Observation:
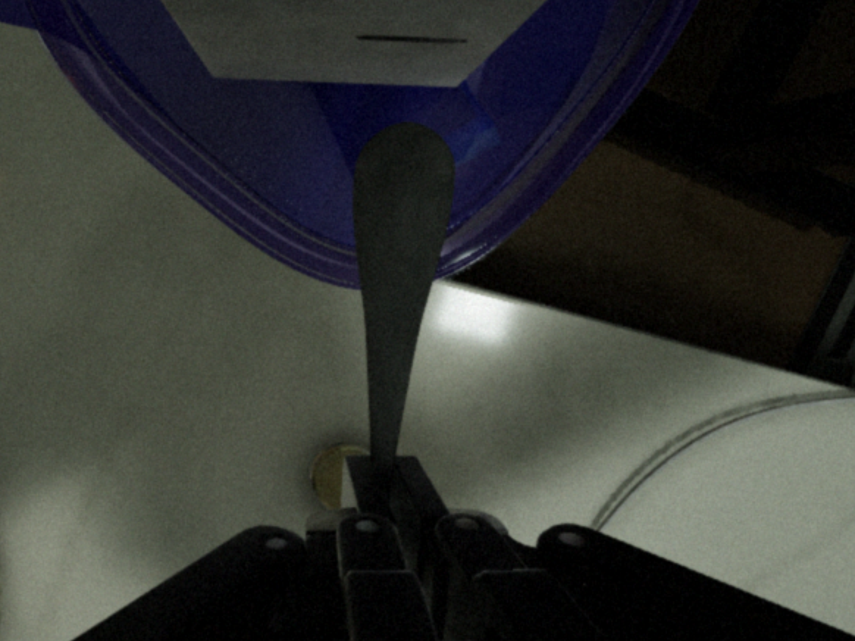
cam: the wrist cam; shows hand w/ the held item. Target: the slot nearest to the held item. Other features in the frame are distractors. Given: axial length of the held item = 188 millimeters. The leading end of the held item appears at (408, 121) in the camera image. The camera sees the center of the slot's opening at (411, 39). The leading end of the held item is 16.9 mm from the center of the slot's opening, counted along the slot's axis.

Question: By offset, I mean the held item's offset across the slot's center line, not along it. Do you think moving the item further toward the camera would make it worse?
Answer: Yes
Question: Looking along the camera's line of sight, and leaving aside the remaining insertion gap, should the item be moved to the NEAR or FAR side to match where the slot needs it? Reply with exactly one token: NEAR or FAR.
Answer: FAR
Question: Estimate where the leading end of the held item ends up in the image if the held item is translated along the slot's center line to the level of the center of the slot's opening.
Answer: (416, 31)
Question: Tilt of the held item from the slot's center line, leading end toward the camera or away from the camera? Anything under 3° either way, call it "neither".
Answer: Toward
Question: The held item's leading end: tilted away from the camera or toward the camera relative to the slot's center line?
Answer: Toward
